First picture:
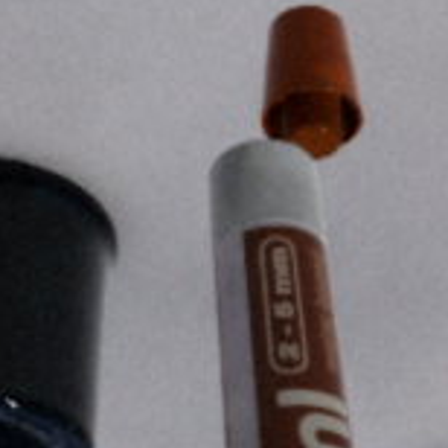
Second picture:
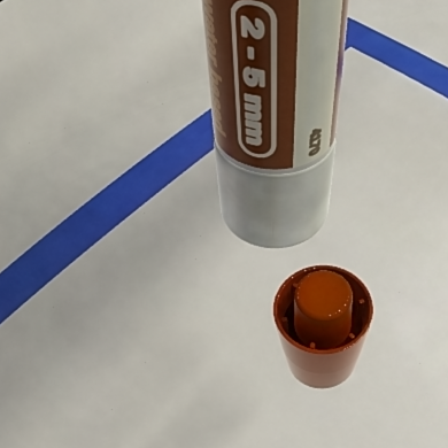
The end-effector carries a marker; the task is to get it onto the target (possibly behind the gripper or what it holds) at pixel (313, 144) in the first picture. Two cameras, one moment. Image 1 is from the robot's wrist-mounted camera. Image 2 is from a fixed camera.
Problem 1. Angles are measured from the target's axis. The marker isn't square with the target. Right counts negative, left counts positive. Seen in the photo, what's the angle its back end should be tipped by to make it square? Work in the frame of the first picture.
3°
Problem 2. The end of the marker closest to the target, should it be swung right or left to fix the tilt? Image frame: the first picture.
It should be swung right.
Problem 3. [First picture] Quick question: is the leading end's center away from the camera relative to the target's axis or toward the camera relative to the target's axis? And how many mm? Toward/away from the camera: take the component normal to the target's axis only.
Toward, 8.1 mm
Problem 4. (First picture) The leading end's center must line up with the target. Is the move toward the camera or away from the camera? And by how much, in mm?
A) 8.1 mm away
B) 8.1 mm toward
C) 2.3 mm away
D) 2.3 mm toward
A
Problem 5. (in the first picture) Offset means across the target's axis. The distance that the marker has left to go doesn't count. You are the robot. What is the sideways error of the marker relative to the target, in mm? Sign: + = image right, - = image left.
-8.7 mm
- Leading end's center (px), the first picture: (262, 175)
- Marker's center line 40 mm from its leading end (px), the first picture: (283, 391)
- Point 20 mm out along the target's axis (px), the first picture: (318, 238)
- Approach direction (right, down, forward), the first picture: [-0.04, -0.86, 0.51]
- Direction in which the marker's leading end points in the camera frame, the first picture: [-0.10, -0.82, 0.56]
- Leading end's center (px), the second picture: (274, 206)
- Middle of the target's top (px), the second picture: (323, 293)
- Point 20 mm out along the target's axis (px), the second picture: (325, 224)
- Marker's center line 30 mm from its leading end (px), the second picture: (275, 52)
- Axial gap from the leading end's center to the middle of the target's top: 13.0 mm
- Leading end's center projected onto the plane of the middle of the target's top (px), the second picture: (279, 250)
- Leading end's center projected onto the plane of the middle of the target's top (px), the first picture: (261, 115)
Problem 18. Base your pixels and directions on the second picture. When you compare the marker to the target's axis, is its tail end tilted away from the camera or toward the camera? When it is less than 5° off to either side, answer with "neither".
neither
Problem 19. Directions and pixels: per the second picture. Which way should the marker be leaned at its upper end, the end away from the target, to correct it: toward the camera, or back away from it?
Toward the camera
